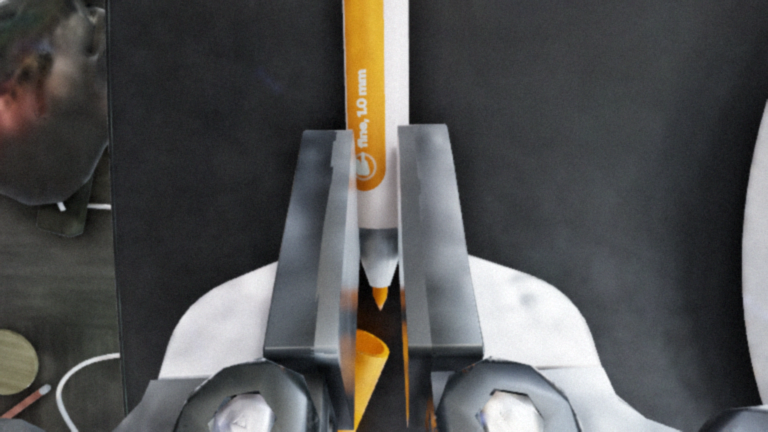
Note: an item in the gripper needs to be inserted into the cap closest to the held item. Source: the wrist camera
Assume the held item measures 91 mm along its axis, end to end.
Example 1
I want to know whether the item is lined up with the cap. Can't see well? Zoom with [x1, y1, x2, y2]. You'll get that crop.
[250, 112, 570, 432]
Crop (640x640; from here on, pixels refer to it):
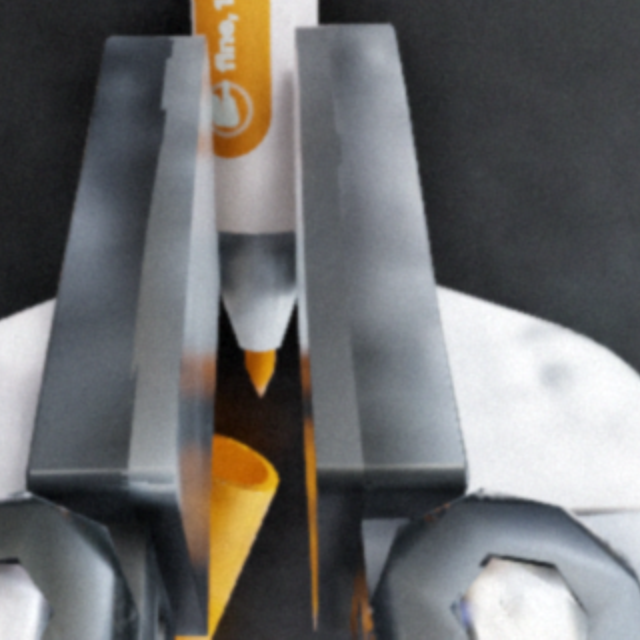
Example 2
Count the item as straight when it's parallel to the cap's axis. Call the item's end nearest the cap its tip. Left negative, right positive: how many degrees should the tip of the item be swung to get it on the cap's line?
-23°
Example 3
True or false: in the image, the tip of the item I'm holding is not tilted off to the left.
True
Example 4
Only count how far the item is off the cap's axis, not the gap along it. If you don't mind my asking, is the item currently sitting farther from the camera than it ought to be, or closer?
closer
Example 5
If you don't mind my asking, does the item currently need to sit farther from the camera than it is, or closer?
farther
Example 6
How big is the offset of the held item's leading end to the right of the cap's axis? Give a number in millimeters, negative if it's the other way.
+0.6
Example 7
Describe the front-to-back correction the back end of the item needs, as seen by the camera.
Leaning away from the camera
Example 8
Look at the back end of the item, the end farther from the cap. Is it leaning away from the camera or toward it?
Toward it
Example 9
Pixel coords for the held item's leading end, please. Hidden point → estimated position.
(260, 398)
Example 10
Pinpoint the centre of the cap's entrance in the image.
(228, 459)
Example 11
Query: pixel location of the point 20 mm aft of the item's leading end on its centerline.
(257, 176)
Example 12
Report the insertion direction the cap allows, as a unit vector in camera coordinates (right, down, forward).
[-0.38, 0.92, 0.14]
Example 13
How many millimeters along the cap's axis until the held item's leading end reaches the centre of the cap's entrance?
7.8 mm
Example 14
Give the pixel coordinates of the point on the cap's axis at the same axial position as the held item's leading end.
(259, 385)
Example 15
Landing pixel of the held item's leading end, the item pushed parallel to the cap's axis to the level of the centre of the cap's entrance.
(228, 475)
